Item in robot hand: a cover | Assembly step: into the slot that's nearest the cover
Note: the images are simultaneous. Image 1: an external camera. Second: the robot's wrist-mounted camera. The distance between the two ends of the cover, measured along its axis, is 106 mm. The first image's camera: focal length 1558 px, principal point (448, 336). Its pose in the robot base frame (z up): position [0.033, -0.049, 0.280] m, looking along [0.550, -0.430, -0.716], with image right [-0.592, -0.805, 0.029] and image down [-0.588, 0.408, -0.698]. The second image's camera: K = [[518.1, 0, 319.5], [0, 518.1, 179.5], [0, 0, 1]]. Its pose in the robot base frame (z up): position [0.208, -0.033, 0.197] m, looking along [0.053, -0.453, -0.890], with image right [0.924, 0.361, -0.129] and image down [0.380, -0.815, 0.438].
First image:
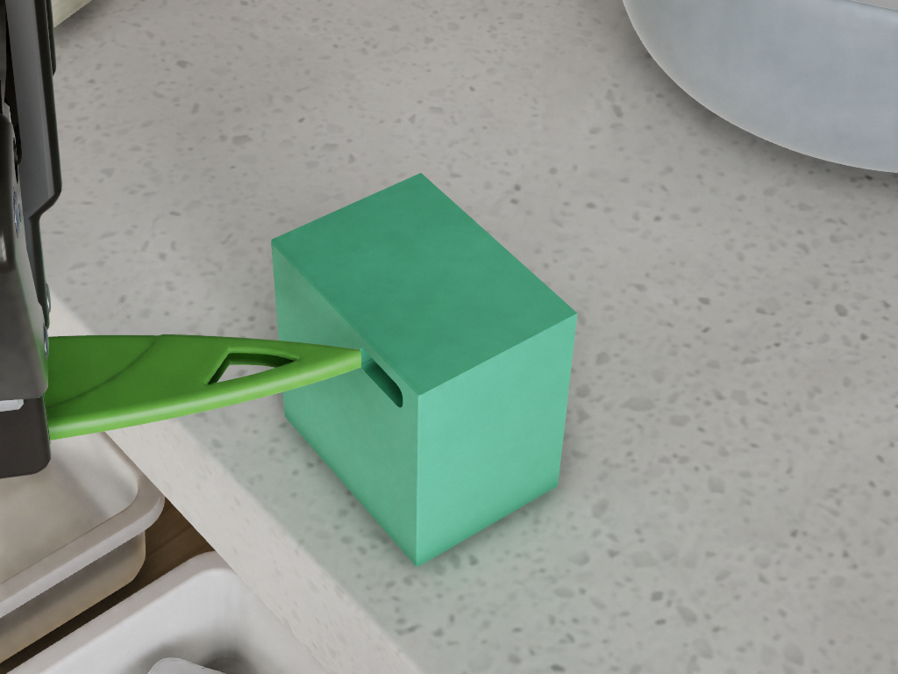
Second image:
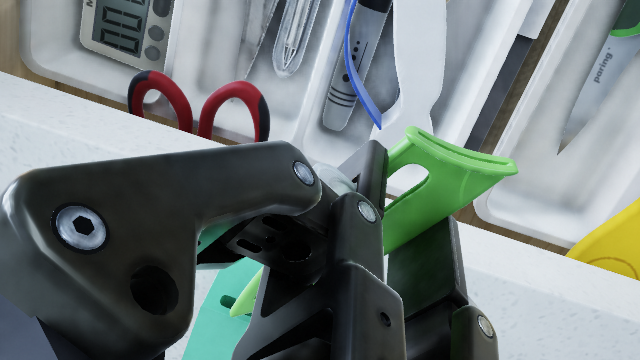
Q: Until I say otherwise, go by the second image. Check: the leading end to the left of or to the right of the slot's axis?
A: Left
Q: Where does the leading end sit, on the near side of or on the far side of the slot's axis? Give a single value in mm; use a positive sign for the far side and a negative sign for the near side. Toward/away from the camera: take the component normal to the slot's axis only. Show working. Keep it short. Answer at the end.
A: The second image: leading end at (232, 312), slot at (240, 306)
The first image: leading end at (360, 358), slot at (380, 377)
Let g be the gap along the axis, d the offset away from the second image's camera, and s the offset to the right in the second image
s ≈ -1.7 mm
In the second image it looks -2.9 mm out along the axis: 0.73 g + 0.68 d = -2.9
In the first image it looks -5.0 mm across the axis (down is positive): 0.61 d - 0.79 s = -5.0
Solving: g = 5.7 mm, d = -10.4 mm
Final answer: -10.4
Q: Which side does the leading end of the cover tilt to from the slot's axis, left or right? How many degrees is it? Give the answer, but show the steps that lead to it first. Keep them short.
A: Leading end at (232, 312)
50 mm back along its center line: (340, 243)
If it were straight, that would be at (278, 198)
The difference has a component of 74.6 px right
At about 3.23 px/mm, that's 74.6 / 3.23 = 23.1 mm
Its rear end leans asin(23.1 / 50) = 28° that way, so its leading end points left
Final answer: Left, 28 degrees
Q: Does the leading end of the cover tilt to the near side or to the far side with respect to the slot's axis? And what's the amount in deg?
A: Far side, 2 degrees
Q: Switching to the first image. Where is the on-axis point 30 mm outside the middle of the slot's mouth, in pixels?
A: (252, 442)
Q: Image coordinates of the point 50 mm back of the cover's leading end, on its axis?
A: (98, 377)
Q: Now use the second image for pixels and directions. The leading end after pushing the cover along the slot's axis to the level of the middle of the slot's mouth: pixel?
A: (227, 324)
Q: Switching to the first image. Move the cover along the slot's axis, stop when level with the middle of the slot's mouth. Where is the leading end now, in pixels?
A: (385, 346)
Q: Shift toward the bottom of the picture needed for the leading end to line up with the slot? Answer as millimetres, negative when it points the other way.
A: 5.1
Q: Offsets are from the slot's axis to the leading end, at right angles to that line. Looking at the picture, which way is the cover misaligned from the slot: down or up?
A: Up
